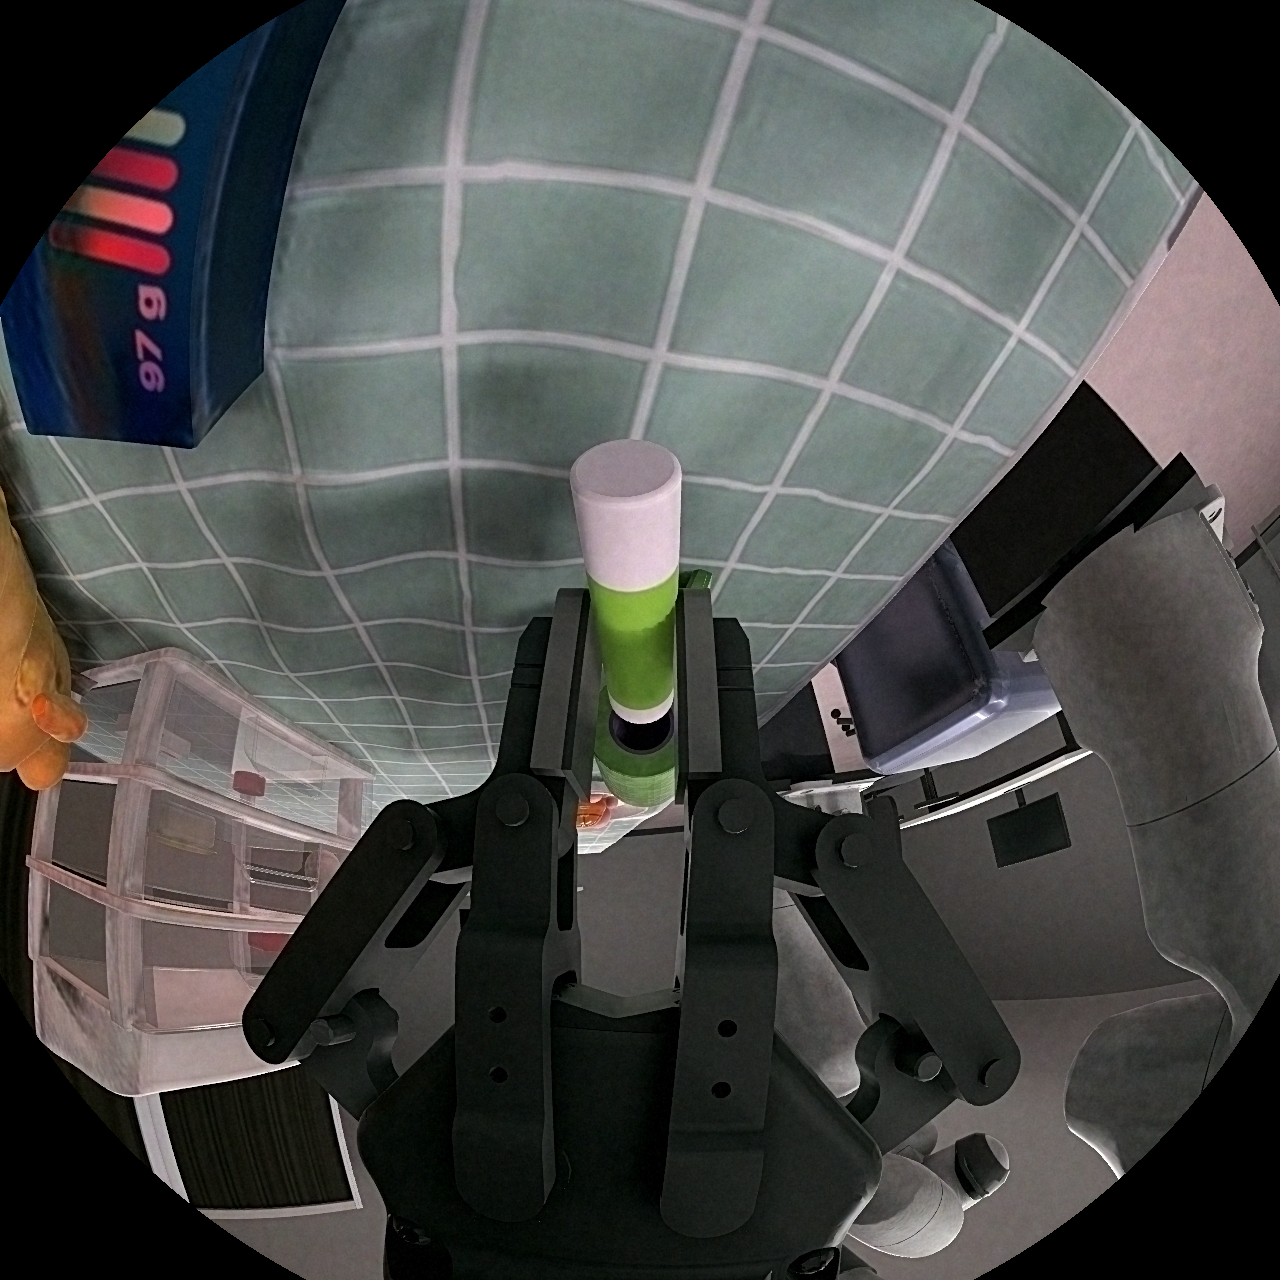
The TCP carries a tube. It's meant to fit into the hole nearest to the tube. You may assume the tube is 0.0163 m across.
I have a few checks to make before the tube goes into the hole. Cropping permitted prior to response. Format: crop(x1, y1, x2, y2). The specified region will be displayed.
crop(460, 540, 740, 820)
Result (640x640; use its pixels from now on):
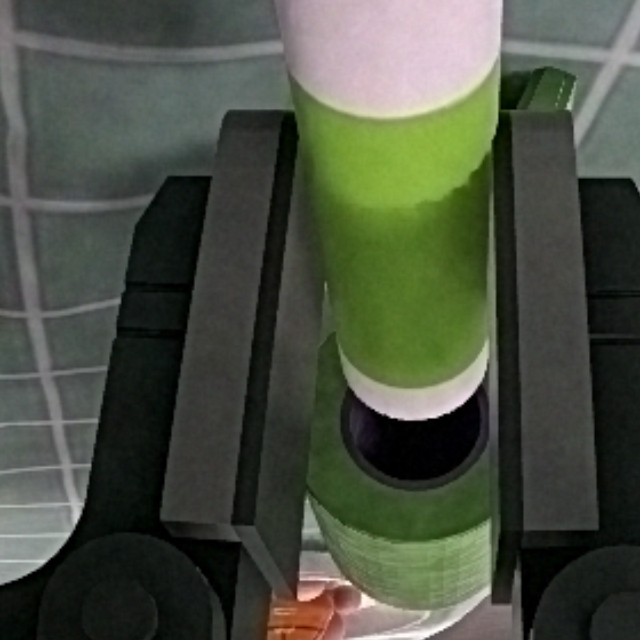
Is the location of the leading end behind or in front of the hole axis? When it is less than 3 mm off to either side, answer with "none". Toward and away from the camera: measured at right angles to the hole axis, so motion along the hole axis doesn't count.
none
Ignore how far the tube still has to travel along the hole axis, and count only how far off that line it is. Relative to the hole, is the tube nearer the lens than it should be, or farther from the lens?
Nearer
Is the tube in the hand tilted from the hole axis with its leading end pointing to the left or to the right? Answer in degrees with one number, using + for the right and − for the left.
0.6
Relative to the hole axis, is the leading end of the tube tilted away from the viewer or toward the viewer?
toward
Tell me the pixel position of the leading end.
(414, 356)
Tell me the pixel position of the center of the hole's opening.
(415, 418)
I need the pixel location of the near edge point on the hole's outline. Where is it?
(419, 481)
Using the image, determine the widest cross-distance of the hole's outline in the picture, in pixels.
131
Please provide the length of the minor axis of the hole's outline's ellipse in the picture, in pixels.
122
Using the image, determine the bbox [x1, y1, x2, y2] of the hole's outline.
[350, 358, 481, 480]
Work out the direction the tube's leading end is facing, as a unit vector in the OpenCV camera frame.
[0.04, 0.57, 0.82]
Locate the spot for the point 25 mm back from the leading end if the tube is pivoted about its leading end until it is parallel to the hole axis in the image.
(409, 250)
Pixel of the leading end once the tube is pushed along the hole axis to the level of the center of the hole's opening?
(418, 432)
